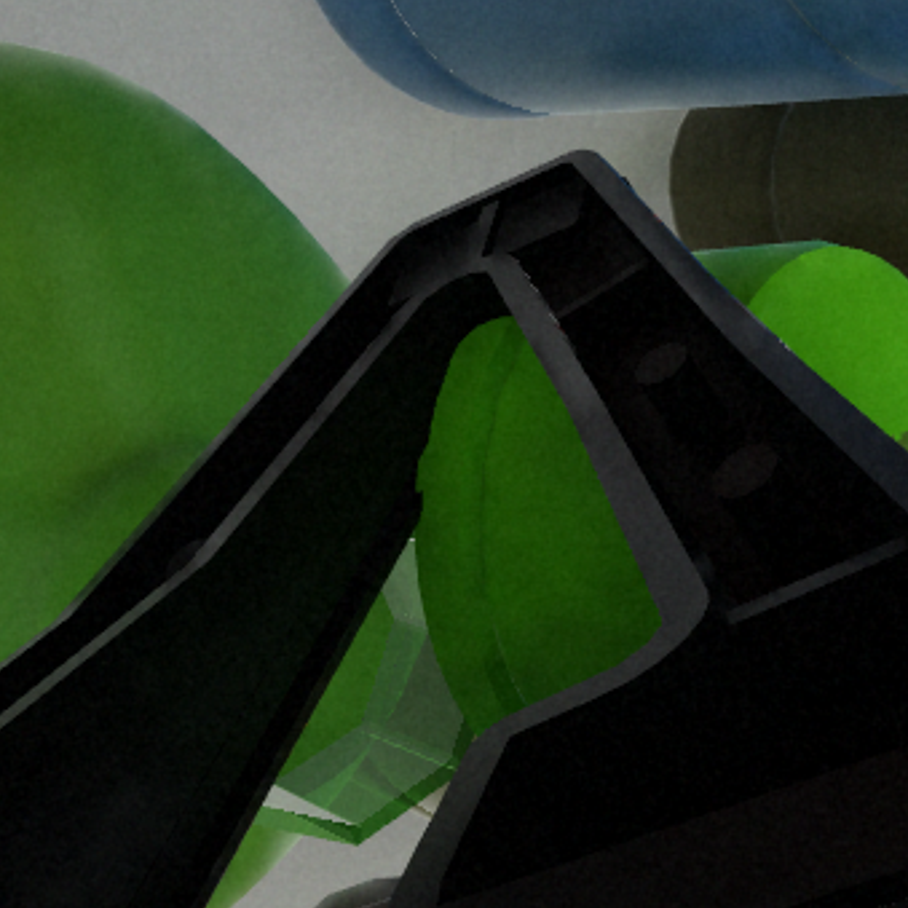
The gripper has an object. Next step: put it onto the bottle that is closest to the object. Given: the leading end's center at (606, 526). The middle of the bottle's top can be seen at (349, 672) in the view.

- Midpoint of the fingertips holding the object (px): (648, 413)
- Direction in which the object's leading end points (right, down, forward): [-0.80, 0.06, 0.60]
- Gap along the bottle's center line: 34.4 mm
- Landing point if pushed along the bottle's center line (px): (331, 466)
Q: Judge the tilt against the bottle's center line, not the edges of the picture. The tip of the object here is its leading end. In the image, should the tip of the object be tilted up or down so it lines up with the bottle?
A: up
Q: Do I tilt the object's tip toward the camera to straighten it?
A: No.
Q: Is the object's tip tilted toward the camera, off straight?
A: Yes.
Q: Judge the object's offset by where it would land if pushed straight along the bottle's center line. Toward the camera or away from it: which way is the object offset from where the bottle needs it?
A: Toward
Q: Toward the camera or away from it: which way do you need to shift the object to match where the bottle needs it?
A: Away
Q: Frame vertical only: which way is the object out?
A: Toward the top
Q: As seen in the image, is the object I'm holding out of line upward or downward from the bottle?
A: upward
